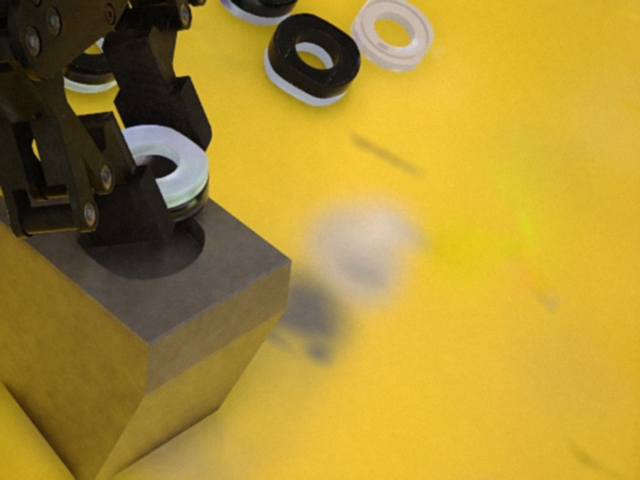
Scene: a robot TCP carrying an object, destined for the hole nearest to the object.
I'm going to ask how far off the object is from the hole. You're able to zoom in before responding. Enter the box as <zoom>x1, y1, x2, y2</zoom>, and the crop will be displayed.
<zoom>50, 70, 290, 310</zoom>
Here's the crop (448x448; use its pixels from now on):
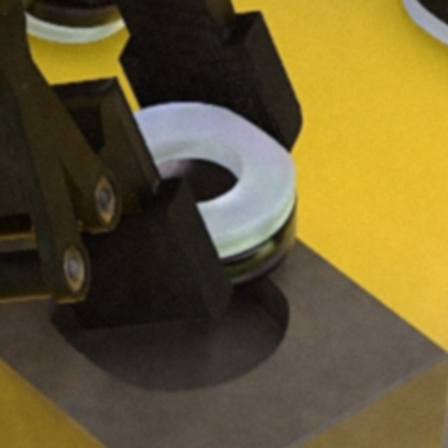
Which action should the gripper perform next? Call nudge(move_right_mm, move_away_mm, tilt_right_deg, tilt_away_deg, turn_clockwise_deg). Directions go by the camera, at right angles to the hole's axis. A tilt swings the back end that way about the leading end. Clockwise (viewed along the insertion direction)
nudge(-2.2, -11.4, 3, 0, 0)
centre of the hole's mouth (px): (168, 307)
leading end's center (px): (189, 228)
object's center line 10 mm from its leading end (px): (187, 168)
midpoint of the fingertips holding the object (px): (193, 210)
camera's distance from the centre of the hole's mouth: 46.2 cm
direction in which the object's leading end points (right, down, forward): [-0.04, 0.74, 0.67]
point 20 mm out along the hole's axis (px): (173, 186)
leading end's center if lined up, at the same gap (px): (169, 287)
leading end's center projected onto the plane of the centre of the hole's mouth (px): (188, 249)
